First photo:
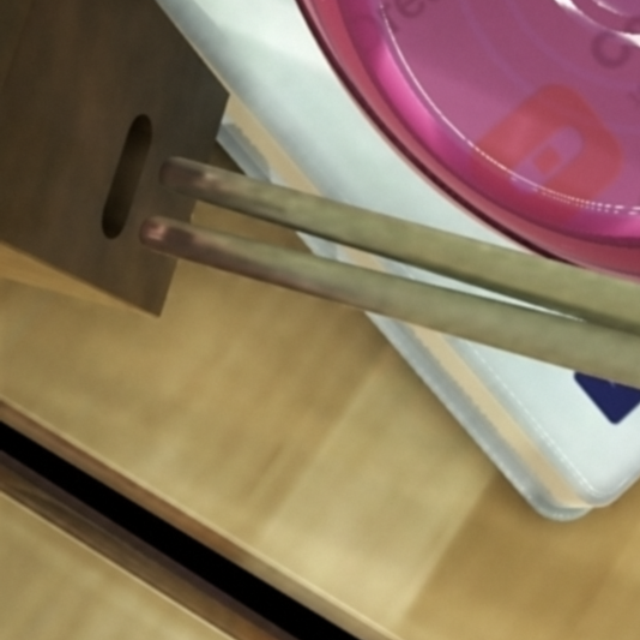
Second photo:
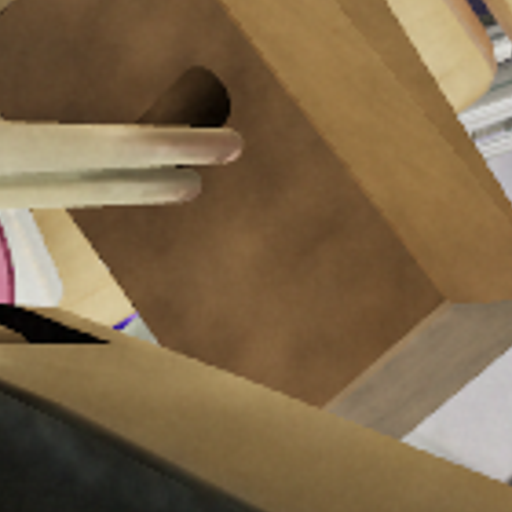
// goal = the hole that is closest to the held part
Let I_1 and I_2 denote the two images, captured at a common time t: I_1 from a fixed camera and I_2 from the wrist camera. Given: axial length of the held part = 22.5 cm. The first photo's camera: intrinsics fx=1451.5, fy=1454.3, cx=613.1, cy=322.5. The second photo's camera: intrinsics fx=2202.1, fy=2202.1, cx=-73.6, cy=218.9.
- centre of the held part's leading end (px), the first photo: [153, 200]
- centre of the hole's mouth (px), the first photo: [127, 176]
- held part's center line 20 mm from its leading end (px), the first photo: [326, 248]
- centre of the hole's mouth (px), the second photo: [178, 123]
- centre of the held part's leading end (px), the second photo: [211, 165]
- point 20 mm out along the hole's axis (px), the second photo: [84, 116]
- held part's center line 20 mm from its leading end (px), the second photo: [123, 165]
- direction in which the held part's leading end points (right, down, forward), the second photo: [0.58, -0.02, 0.82]
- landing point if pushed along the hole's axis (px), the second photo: [241, 166]
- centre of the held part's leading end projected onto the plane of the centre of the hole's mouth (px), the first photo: [92, 183]
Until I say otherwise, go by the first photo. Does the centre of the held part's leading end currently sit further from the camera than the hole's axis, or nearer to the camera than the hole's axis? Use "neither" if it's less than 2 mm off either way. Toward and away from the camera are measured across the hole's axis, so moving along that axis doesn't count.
nearer
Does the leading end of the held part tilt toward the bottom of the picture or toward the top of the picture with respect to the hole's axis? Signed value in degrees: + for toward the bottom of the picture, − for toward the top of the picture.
0
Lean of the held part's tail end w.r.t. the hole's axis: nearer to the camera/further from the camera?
nearer
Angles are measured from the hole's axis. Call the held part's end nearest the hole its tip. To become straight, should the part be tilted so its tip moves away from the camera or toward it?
It should be tilted so its tip moves toward the camera.
